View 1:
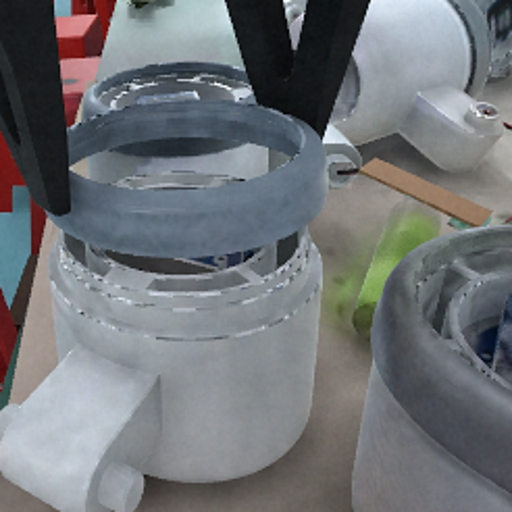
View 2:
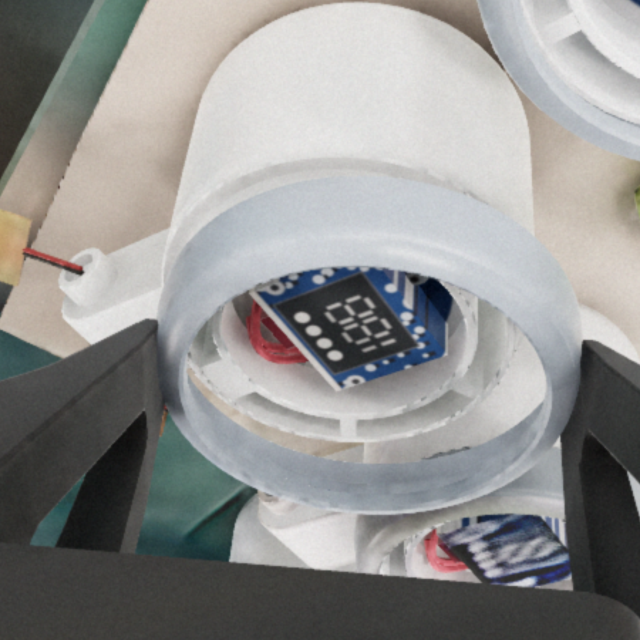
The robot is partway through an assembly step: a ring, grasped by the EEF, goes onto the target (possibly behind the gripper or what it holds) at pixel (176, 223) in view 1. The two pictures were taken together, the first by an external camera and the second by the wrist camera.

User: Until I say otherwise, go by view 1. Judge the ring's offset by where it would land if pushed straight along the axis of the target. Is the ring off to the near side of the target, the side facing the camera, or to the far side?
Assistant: far
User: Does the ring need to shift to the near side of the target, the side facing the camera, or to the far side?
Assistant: near
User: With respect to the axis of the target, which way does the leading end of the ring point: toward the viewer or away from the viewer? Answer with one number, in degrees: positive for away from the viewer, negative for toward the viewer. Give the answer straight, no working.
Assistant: -1
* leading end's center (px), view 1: (176, 186)
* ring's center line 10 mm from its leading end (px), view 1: (174, 144)
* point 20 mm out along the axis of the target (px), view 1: (175, 137)
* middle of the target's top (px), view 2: (343, 340)
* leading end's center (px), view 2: (367, 341)
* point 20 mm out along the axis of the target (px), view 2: (333, 446)
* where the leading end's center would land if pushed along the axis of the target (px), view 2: (369, 314)
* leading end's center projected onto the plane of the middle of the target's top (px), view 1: (176, 207)
